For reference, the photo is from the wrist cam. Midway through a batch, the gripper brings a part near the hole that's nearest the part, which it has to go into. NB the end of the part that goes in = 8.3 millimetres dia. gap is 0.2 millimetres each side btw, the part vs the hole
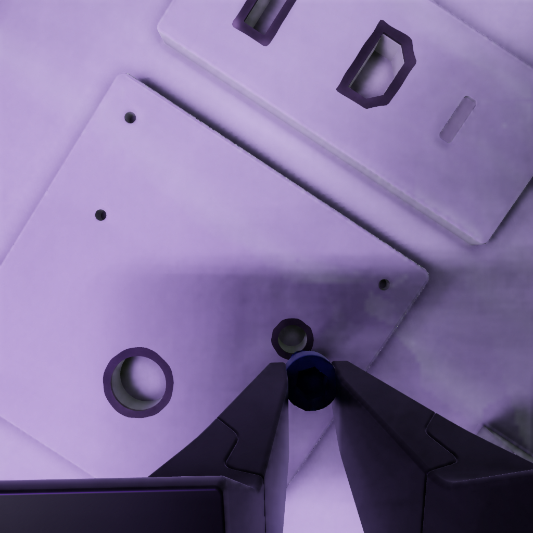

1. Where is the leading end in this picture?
[302, 364]
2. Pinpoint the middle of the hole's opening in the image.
[292, 339]
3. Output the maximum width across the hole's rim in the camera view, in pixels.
29 px
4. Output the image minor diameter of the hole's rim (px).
29 px
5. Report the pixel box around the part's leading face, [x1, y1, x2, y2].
[288, 350, 316, 378]
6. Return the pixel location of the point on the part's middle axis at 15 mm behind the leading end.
[306, 373]
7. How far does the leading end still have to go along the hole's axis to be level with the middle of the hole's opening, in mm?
Unclear from nearly end-on: roughly 0 to 13 mm. A look from the side would settle it.
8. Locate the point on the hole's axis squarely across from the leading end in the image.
[292, 340]
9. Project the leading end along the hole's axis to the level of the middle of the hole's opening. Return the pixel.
[301, 362]
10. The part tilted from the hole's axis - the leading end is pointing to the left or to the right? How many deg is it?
left, 1°
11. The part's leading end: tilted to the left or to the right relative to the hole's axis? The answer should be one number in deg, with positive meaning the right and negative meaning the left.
-1
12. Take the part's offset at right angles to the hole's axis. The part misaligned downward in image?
Yes
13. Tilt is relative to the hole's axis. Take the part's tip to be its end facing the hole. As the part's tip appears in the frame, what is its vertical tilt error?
Tip tilted down
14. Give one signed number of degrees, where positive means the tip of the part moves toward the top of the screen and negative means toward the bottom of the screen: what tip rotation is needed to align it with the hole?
7
